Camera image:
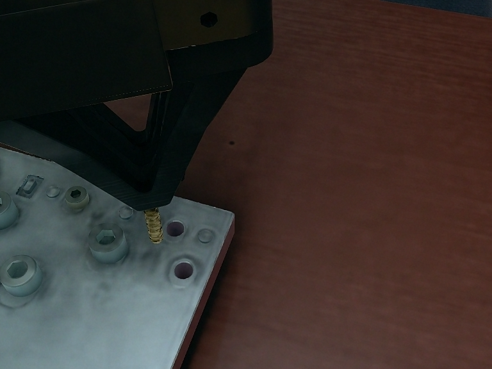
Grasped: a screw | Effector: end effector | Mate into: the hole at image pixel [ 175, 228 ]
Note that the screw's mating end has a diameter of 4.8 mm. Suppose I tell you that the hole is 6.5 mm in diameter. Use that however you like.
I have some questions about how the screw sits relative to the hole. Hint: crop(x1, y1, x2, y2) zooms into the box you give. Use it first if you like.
crop(90, 180, 200, 290)
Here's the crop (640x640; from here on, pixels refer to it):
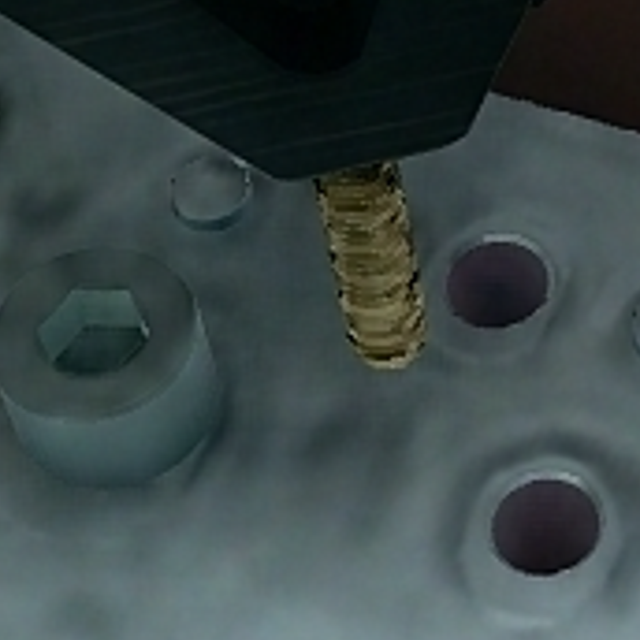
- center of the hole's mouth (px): (497, 281)
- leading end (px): (392, 347)
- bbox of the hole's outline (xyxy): [445, 238, 548, 324]
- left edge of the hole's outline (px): (445, 291)
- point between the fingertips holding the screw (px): (353, 24)
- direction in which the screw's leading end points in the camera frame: [-0.01, 0.63, 0.78]
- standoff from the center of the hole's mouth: 4 mm
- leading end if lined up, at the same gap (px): (492, 250)
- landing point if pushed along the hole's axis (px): (398, 377)
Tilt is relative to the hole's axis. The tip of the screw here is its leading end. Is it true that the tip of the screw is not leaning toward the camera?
No
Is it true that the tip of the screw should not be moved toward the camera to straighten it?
Yes
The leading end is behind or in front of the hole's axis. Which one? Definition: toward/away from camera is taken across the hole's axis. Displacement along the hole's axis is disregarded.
in front
